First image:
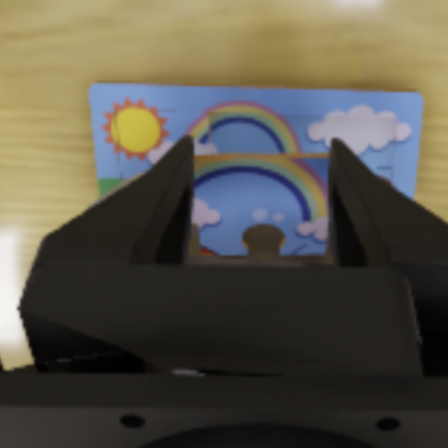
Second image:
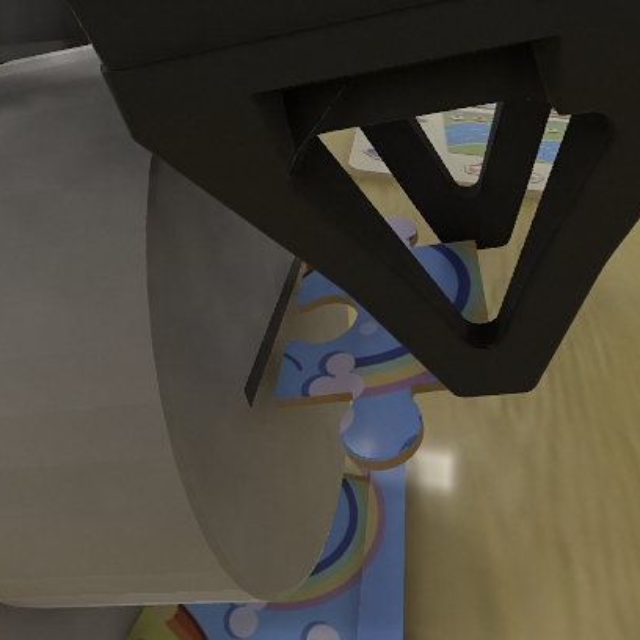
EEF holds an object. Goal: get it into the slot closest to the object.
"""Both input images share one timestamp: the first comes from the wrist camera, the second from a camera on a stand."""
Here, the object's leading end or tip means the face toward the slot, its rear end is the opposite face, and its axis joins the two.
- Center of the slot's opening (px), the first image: (229, 262)
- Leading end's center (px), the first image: (263, 252)
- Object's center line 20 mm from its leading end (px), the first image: (262, 210)
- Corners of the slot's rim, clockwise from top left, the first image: (124, 250), (338, 265), (338, 275), (120, 259)
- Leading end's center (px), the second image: (292, 326)
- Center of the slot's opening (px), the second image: (289, 284)
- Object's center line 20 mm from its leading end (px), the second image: (381, 314)
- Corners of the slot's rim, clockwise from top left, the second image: (313, 206), (317, 220), (250, 409), (243, 389)
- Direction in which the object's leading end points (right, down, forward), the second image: [-0.97, 0.17, 0.17]
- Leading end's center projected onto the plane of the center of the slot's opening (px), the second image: (283, 327)
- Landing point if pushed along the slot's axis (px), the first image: (263, 257)

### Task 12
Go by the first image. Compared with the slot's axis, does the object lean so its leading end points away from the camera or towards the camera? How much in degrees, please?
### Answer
1° away

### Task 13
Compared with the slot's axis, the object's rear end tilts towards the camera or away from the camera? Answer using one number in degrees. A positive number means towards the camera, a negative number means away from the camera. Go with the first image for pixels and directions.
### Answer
+1

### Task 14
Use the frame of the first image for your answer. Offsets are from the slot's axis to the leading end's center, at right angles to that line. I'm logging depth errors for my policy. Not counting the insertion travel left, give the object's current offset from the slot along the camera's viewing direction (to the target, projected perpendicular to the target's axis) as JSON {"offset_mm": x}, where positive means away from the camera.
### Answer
{"offset_mm": 2}

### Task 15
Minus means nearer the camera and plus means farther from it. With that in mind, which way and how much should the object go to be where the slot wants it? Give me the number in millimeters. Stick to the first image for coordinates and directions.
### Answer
-2 mm

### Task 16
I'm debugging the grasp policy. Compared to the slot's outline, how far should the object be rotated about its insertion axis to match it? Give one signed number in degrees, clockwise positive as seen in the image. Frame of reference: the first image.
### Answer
6°

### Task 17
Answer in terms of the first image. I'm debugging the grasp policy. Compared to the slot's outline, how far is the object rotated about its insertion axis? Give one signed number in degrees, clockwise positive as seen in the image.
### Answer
-6°

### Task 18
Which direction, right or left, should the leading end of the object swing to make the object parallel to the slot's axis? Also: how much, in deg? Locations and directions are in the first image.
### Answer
1° left

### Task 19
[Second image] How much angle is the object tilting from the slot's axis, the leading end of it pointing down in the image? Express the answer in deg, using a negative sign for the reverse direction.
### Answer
+1
